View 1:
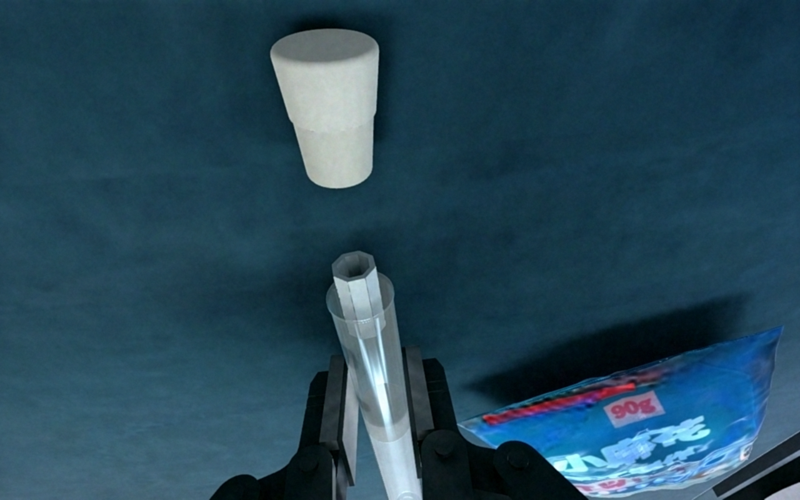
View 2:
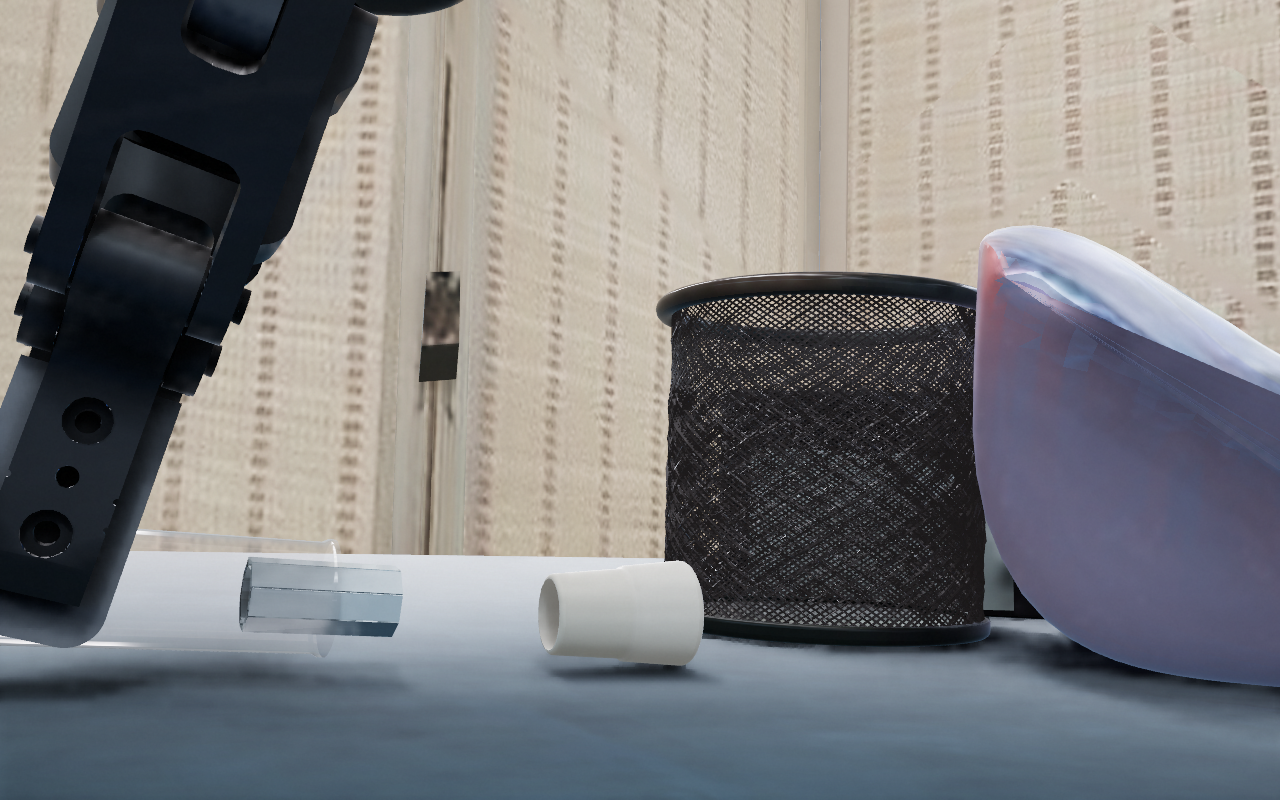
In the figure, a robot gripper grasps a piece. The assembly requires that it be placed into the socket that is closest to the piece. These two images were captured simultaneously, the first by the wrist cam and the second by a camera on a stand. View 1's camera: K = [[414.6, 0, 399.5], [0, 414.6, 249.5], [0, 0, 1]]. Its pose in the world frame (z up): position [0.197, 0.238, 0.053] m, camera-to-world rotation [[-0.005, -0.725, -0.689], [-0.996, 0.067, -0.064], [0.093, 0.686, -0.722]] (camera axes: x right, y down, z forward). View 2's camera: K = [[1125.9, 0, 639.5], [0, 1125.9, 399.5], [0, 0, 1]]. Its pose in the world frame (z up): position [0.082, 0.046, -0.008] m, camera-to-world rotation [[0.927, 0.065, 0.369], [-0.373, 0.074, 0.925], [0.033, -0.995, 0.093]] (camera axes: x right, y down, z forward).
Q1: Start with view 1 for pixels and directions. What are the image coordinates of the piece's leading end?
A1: (353,265)
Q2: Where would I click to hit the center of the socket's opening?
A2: (340,170)
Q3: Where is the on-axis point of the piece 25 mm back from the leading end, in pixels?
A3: (366,324)
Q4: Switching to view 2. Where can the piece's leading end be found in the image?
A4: (393,601)
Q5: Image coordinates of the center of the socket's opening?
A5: (548,614)
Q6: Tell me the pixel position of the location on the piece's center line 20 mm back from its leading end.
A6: (273,595)
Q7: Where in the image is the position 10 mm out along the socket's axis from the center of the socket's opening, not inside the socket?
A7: (495,614)
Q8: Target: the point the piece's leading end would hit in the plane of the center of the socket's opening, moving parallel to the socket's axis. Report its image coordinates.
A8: (550,600)
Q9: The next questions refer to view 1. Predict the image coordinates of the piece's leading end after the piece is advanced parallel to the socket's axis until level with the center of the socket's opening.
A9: (342,177)
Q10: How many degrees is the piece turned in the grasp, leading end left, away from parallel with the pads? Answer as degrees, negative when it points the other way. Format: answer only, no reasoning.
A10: 0
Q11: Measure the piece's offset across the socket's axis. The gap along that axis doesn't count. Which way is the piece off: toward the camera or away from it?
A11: Toward the camera, 2.6 mm.
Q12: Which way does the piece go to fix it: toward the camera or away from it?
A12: Away from the camera, 2.6 mm.
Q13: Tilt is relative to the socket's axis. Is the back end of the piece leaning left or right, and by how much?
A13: Right, 4°
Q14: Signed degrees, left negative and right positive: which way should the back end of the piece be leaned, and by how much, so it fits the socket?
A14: -4°
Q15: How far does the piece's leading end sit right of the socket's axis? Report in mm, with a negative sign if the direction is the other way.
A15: +0.5
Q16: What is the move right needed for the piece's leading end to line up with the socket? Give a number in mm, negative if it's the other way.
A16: -0.5
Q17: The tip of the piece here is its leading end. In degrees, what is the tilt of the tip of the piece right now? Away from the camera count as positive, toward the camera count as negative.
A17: +4°
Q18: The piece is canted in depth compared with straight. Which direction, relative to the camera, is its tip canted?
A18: Away from the camera
